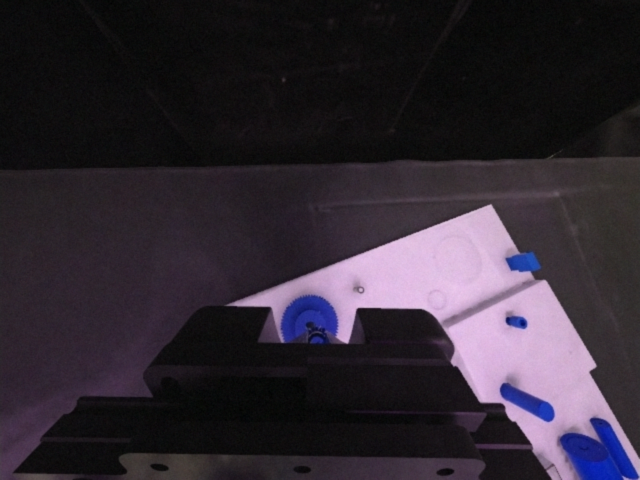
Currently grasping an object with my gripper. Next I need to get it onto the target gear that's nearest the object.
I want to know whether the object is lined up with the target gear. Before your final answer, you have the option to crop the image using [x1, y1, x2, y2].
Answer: [260, 280, 360, 380]
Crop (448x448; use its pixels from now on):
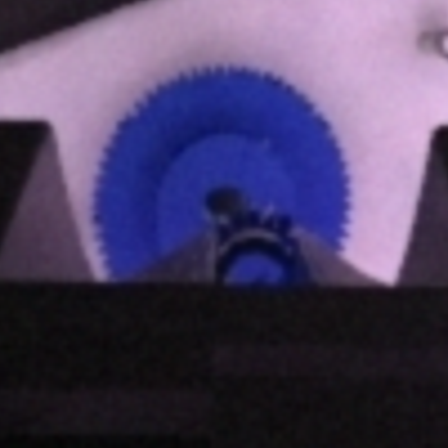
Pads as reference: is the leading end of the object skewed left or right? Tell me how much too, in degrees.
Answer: 1° left
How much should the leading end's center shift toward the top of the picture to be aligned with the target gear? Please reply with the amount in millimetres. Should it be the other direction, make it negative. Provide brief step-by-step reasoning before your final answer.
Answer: Leading end at (254, 266), target gear at (226, 209)
Gap along the axis ≈ 35.9 mm
Pushed straight on, it lands at (240, 227)
Its miss has a component of 18.3 px toward the bottom of the picture
Scale that way ≈ 4.77 px/mm
Offset = 18.3 / 4.77 = 3.8 mm
Answer: 3.8
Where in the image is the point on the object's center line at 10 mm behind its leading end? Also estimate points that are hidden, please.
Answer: (255, 276)
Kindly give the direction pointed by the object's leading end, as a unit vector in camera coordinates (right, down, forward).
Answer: [-0.03, 0.31, 0.95]
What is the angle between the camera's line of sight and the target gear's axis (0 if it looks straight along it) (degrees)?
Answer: 10
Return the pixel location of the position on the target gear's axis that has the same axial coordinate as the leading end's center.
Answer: (237, 245)
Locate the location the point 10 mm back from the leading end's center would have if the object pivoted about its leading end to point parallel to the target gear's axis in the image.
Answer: (259, 281)
